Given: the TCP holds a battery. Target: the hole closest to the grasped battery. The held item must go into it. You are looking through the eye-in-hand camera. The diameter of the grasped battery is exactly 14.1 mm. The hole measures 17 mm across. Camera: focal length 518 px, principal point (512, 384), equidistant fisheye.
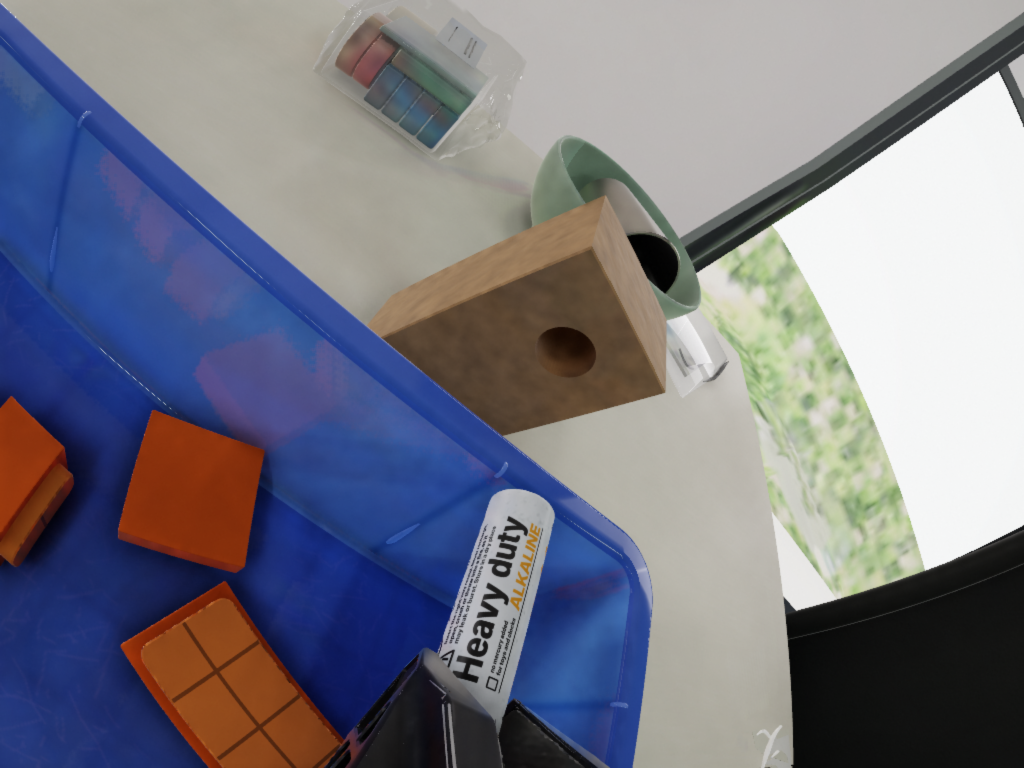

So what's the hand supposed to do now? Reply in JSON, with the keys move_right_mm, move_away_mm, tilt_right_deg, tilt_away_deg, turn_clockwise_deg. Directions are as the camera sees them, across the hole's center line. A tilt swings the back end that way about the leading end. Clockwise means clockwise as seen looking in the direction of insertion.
{"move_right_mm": -0.4, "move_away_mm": -4.7, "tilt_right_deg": 0, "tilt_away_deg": 0, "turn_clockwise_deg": 0}
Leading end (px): (522, 508)
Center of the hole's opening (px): (565, 353)
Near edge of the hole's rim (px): (572, 328)
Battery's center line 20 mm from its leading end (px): (498, 589)
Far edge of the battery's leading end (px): (517, 525)
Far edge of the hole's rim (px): (558, 376)
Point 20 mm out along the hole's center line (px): (551, 400)
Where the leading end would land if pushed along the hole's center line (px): (563, 366)
